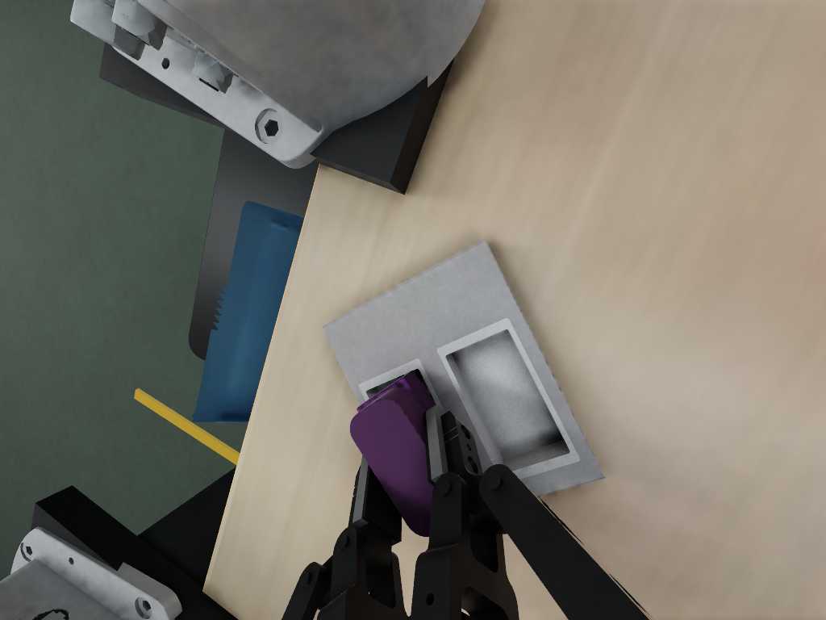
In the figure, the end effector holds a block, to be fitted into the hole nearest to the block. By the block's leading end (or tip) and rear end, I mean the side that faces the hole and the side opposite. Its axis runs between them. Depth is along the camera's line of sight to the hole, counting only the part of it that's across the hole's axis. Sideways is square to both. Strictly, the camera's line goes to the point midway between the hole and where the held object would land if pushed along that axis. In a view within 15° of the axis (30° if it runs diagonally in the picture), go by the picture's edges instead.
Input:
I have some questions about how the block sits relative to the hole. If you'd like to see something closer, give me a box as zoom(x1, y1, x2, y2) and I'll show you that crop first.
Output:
zoom(290, 370, 540, 620)
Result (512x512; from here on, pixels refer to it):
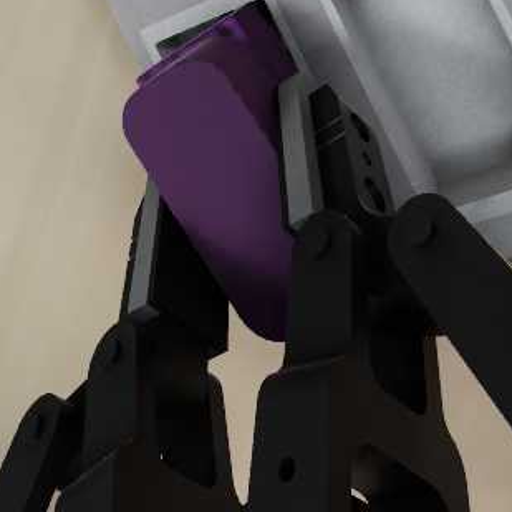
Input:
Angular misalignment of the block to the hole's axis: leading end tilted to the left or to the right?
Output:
Right
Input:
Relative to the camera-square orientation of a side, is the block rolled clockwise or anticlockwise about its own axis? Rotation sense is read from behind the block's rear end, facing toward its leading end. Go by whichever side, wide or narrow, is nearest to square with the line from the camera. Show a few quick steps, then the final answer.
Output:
Across its leading end, its midline runs from (204,30) to (346,243)
Square to the camera, that would run from (173,64) to (382,211)
So it's rolled about 24° clockwise
So: Clockwise
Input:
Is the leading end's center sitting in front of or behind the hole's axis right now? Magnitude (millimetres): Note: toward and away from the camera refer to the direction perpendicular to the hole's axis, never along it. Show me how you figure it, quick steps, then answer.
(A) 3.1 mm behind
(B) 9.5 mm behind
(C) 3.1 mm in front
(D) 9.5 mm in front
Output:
Leading end at (273,134), hole at (262,134)
Gap along the axis ≈ 2.6 mm
Pushed straight in, it lands at (276,129)
Its miss has a component of 10.9 px toward the viewer
Scale that way ≈ 3.52 px/mm
Offset = 10.9 / 3.52 = 3.1 mm
So: C
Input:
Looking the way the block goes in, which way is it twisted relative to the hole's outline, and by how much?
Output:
Counterclockwise, 10°
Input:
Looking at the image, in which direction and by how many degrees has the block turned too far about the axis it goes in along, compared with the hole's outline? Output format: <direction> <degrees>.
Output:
counterclockwise 10
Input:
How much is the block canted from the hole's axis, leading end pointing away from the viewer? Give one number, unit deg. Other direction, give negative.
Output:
+2
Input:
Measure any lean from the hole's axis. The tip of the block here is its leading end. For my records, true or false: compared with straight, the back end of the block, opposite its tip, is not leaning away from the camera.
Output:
True
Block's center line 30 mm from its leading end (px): (237,195)
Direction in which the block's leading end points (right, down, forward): [0.29, -0.06, 0.96]
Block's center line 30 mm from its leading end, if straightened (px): (238,200)
